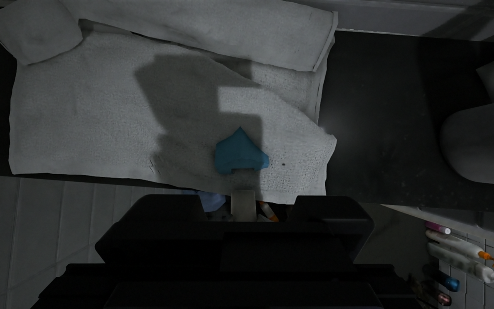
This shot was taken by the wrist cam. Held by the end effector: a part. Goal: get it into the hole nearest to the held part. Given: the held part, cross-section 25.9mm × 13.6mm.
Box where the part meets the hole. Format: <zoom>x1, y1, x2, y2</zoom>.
<zoom>190, 130, 290, 230</zoom>
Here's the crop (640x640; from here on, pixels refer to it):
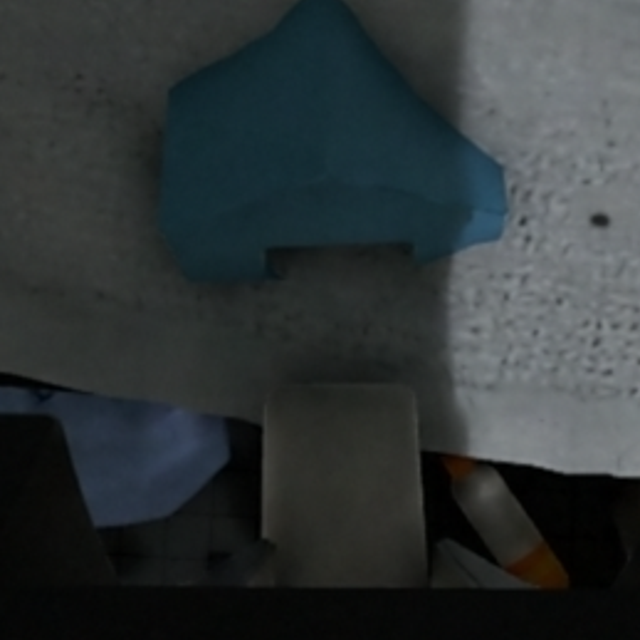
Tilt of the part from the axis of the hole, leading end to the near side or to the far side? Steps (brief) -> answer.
If it were straight, the part would be seen about 76° from end-on
It's seen about 73° from end-on
Its tail end leans 76 - 73 = 3° to the near side, so its leading end points to the far side
So: Far side
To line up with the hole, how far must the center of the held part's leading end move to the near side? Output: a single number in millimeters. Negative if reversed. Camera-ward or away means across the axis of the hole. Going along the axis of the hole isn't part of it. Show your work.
Leading end at [338, 390], hole at [338, 261]
Gap along the axis ≈ 21.7 mm
Pushed straight in, it lands at [335, 274]
Its miss has a component of 12.8 px to the far side
Scale that way ≈ 2.02 px/mm
Offset = 12.8 / 2.02 = 6.3 mm
So: 6.3
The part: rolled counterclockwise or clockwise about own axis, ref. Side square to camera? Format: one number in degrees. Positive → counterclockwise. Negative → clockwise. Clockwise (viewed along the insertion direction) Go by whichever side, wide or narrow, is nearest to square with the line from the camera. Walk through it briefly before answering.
Across its leading end, its midline runs from [267, 392] to [407, 389]
Square to the camera, that would run from [268, 394] to [407, 387]
So it's rolled about 6° clockwise
So: -6
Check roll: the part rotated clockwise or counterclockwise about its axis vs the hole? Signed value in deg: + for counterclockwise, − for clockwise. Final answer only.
-9
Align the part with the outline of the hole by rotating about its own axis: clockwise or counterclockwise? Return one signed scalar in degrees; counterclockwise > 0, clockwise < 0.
9
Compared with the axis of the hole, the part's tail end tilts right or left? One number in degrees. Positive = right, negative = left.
1
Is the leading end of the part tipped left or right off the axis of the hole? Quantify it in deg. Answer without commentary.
Left, 1°
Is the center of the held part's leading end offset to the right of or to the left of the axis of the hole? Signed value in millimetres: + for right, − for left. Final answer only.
-0.5
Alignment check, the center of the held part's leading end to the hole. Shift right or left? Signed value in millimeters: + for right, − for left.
0.5
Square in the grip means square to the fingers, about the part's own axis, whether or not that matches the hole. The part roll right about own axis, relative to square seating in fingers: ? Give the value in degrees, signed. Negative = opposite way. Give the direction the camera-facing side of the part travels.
6
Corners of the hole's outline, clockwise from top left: [255, 247], [416, 240], [414, 273], [266, 279]
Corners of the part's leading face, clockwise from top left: [268, 381], [412, 378], [401, 399], [266, 402]
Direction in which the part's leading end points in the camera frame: [-0.06, -0.86, 0.50]
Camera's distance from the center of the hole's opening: 17.2 cm
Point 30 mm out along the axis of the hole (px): [341, 430]
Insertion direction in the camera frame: [-0.03, -0.88, 0.47]
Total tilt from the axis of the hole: 2°
